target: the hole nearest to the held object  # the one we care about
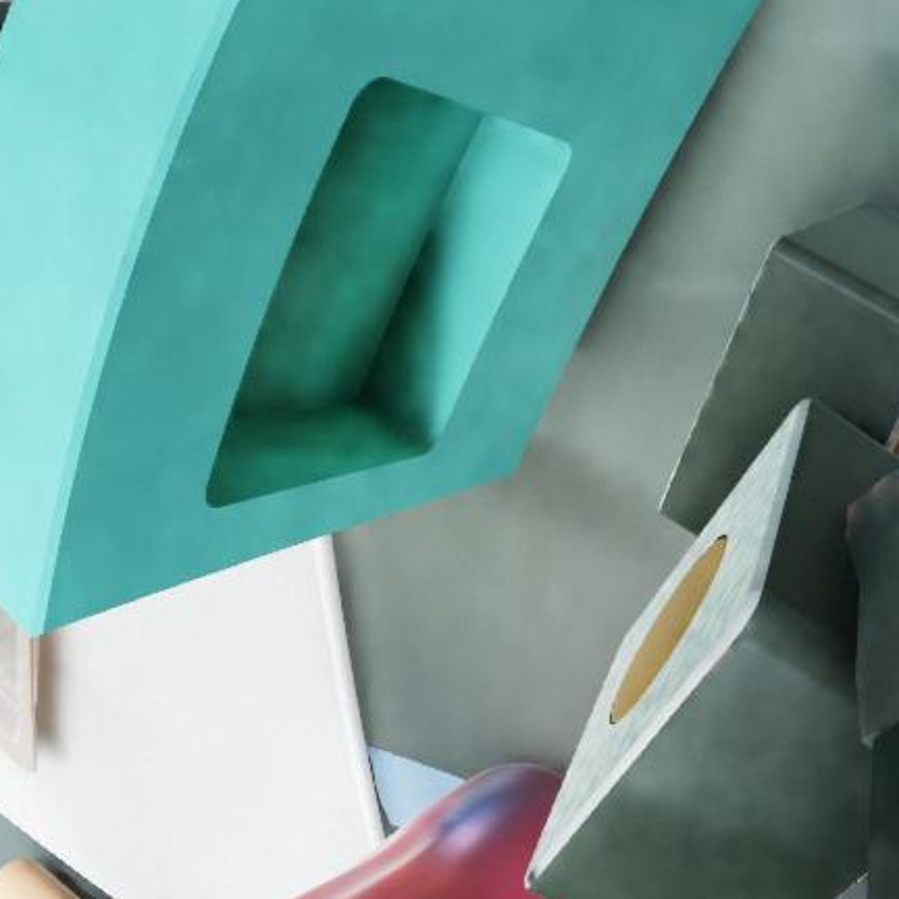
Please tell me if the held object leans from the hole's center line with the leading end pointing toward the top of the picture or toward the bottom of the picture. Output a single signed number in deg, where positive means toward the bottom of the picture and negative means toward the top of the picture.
-1
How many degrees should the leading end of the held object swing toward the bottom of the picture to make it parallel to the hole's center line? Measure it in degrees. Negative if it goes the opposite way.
1
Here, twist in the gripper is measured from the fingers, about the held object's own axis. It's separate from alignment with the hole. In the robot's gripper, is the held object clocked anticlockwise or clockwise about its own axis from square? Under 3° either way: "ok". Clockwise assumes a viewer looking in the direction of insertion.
ok
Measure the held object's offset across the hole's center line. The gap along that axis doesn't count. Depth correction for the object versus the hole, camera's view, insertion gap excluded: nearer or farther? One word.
farther
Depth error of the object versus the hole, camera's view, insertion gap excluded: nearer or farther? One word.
nearer
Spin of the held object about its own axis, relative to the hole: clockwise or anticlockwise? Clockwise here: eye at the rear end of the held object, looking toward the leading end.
Anticlockwise
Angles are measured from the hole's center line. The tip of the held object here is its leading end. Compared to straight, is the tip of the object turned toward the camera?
Yes
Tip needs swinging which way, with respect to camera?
Away from the camera.
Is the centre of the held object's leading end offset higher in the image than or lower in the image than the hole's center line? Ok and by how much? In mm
12 mm lower
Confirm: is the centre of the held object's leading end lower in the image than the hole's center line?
Yes
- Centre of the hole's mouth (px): (403, 302)
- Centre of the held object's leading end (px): (660, 622)
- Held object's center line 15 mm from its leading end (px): (804, 713)
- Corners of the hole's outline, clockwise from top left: (367, 70), (579, 145), (433, 452), (197, 513)
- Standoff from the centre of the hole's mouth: 38 mm
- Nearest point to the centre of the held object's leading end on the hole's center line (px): (734, 506)
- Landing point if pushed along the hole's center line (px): (332, 405)
